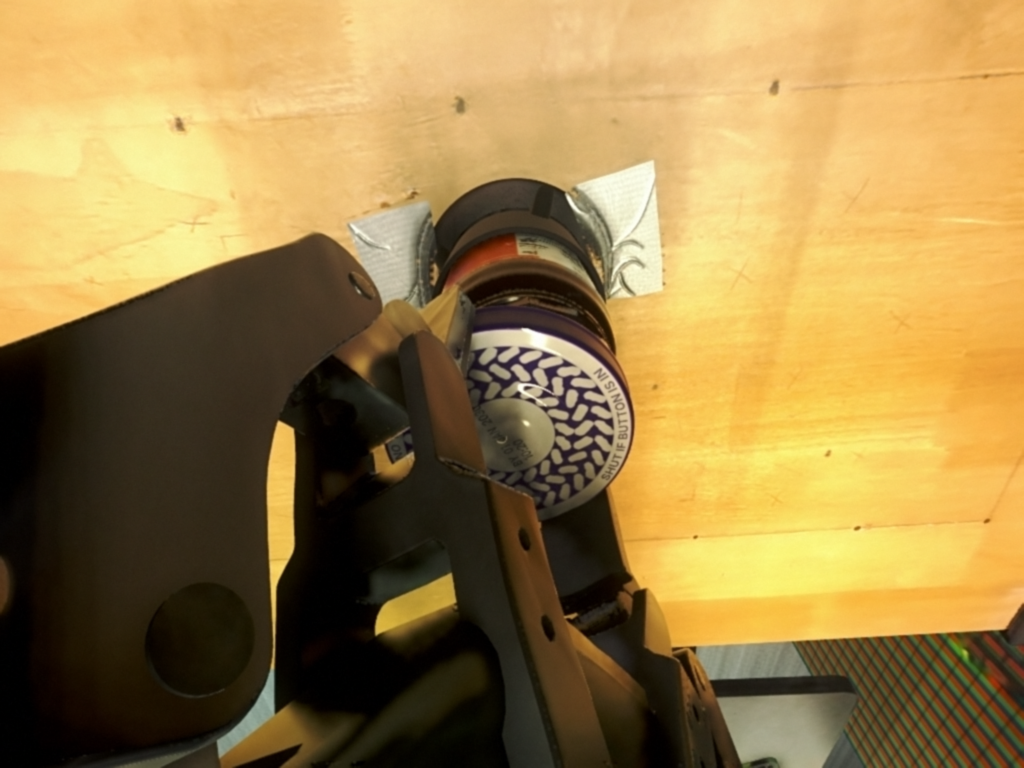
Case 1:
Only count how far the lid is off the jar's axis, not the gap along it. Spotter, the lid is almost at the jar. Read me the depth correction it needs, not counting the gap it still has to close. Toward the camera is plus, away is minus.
-7 mm

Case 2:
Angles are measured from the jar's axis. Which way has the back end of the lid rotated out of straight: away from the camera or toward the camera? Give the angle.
Away from the camera, 4°

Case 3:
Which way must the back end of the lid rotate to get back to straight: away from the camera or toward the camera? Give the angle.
Toward the camera, 4°

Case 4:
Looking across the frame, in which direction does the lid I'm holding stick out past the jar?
To the left.

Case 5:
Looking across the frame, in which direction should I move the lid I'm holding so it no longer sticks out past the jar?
To the right.
